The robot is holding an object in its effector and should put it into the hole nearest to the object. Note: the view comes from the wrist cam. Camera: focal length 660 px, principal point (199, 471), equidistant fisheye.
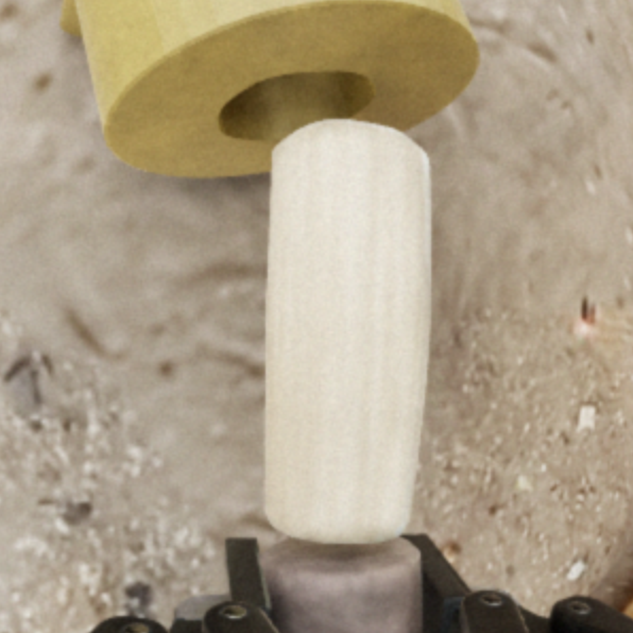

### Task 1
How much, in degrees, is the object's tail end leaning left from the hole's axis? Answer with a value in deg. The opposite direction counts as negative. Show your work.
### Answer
Leading end at (344, 141)
50 mm back along its center line: (351, 347)
If it were straight, that would be at (397, 343)
The difference has a component of 45.9 px left
At about 4.32 px/mm, that's 45.9 / 4.32 = 10.6 mm
Its tail end leans asin(10.6 / 50) = 12° that way, so its leading end points right
Answer: 12
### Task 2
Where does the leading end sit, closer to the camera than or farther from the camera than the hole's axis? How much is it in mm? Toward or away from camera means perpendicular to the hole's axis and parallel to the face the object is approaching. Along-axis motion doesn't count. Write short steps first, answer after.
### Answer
Leading end at (344, 141), hole at (296, 107)
Gap along the axis ≈ 13.4 mm
Pushed straight in, it lands at (330, 93)
Its miss has a component of 5.1 px closer to the camera
Scale that way ≈ 1.59 px/mm
Offset = 5.1 / 1.59 = 3.2 mm
Answer: closer, 3.2 mm
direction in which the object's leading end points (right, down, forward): [0.00, -0.99, -0.11]
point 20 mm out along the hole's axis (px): (316, 179)
